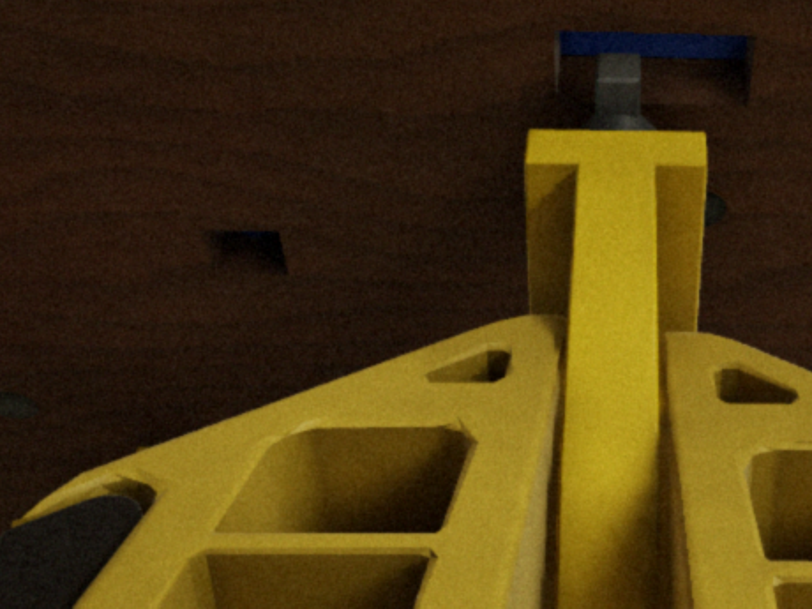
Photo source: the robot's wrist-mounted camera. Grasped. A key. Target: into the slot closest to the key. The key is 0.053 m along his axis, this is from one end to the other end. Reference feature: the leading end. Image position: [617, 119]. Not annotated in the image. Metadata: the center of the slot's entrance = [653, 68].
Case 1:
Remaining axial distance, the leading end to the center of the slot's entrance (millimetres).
1.5 mm

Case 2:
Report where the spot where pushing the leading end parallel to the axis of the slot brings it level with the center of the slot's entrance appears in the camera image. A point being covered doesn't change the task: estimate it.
[618, 107]

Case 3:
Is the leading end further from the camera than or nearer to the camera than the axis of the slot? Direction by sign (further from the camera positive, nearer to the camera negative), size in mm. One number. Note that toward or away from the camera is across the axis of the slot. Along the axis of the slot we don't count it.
5.3

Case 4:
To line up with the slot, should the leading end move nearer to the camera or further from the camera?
Nearer

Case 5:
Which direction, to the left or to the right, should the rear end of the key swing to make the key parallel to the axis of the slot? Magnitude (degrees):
Left, 0.8°

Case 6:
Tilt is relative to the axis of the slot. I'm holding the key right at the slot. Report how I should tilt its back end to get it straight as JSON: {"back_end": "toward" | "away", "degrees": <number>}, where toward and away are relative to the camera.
{"back_end": "away", "degrees": 6.7}

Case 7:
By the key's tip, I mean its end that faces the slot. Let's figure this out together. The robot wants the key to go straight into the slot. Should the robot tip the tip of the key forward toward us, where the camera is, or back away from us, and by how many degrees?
Forward toward us, 6.7 degrees.

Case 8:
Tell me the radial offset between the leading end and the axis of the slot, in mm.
6.2 mm
